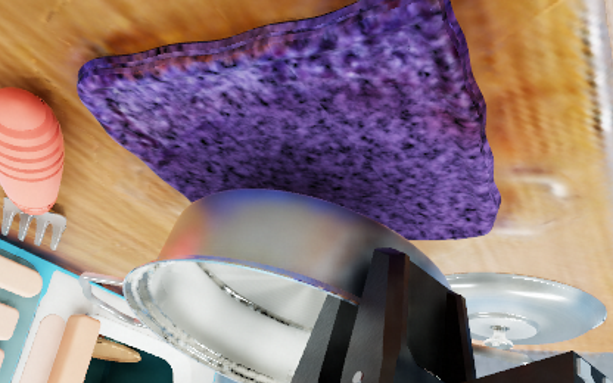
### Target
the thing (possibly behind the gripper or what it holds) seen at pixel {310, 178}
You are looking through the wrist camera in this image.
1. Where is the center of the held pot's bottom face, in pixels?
(316,275)
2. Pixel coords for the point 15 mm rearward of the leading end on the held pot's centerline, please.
(301,315)
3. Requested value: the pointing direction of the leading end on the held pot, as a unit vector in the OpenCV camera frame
[0.29, -0.86, 0.43]
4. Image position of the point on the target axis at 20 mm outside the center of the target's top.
(298,234)
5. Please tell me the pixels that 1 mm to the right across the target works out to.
3.1
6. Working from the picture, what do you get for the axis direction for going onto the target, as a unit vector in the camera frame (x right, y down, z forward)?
[0.17, -0.93, 0.32]
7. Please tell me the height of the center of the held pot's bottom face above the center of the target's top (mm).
28.0
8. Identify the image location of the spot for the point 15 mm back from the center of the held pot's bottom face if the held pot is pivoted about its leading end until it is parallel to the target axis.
(307,319)
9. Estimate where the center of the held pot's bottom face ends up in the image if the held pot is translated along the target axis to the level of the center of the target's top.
(331,199)
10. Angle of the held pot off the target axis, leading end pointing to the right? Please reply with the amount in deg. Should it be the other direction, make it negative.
8
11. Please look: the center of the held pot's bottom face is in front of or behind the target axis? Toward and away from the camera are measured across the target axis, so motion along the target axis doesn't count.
behind
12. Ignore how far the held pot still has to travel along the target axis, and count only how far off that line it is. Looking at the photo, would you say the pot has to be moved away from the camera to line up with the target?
No
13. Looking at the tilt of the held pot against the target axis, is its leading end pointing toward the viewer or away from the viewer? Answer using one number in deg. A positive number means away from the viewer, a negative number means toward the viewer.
6
